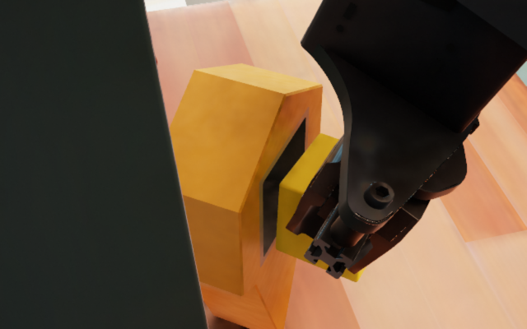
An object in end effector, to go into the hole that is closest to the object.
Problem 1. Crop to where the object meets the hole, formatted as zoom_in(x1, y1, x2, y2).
zoom_in(160, 59, 430, 329)
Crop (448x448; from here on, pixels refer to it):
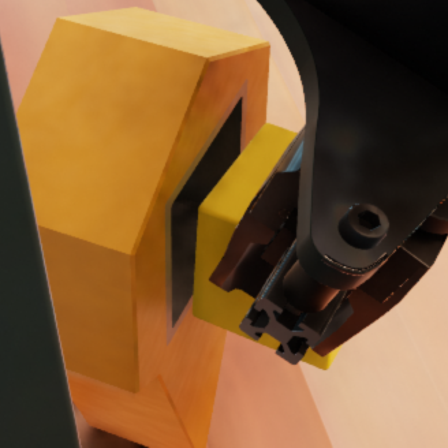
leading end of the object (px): [227, 218]
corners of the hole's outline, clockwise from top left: [242, 94], [237, 217], [171, 329], [170, 205]
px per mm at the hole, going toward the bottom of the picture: 5.1
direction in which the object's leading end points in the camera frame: [-0.88, -0.33, 0.34]
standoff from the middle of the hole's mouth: 3.6 mm
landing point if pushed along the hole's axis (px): [211, 213]
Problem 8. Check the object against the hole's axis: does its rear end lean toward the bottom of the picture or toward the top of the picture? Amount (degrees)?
4 deg down
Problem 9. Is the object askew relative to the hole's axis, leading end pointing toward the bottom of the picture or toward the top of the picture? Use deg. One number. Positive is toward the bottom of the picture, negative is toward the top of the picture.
-4
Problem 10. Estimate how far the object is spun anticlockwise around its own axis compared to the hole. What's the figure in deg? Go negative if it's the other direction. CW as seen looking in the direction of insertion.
-3
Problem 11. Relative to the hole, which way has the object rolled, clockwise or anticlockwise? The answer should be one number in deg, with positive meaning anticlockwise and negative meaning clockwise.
-3
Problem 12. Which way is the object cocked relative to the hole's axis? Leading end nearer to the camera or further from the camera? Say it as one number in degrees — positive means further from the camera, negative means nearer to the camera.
+2
